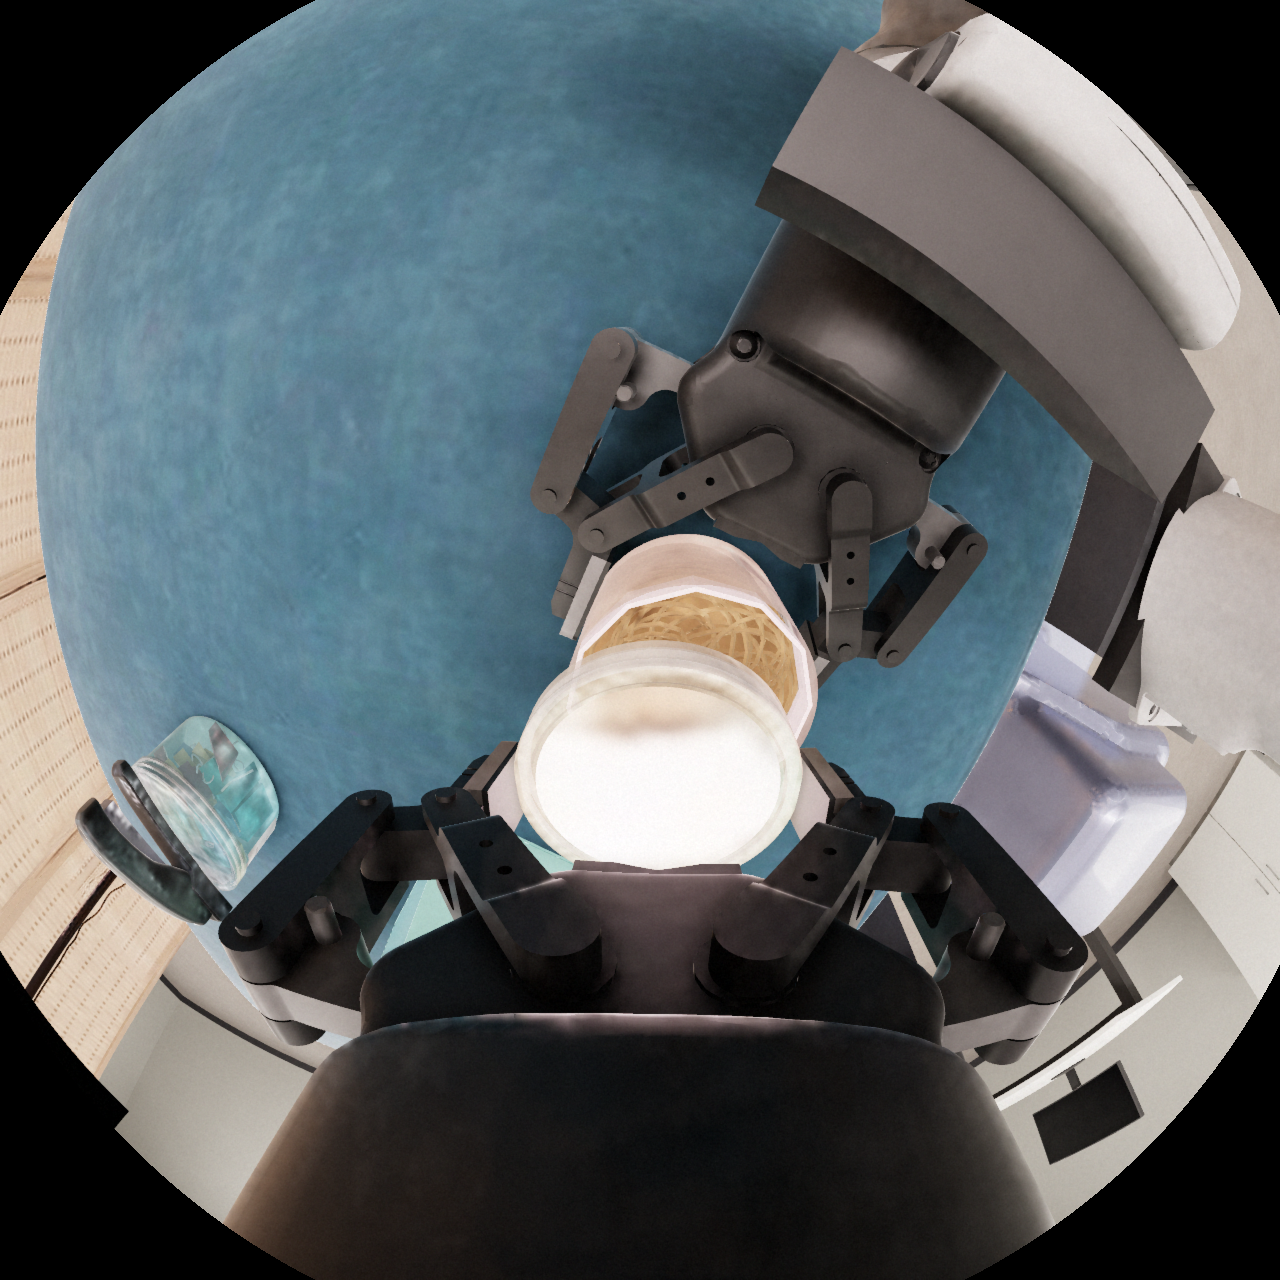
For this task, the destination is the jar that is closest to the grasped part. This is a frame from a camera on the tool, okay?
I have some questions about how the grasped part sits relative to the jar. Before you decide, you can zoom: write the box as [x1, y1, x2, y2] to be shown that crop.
[420, 440, 1000, 1020]
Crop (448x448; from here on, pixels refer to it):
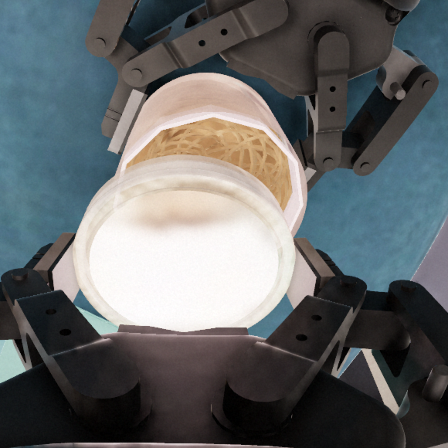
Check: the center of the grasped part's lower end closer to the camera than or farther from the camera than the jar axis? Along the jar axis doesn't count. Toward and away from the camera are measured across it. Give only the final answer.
farther
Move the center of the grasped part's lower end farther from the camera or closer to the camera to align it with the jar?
closer
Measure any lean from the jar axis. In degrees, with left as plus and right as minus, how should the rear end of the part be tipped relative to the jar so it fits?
-2°
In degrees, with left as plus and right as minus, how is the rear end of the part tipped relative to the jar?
+2°
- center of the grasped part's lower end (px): (184, 250)
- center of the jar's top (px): (207, 207)
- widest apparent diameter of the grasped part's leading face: 206 px
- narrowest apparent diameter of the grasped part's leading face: 164 px
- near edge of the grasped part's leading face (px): (174, 154)
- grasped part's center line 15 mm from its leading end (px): (183, 275)
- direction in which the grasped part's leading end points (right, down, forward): [0.04, -0.40, 0.92]
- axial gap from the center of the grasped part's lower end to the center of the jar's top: 6.2 mm
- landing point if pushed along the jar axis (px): (183, 241)
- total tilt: 2°
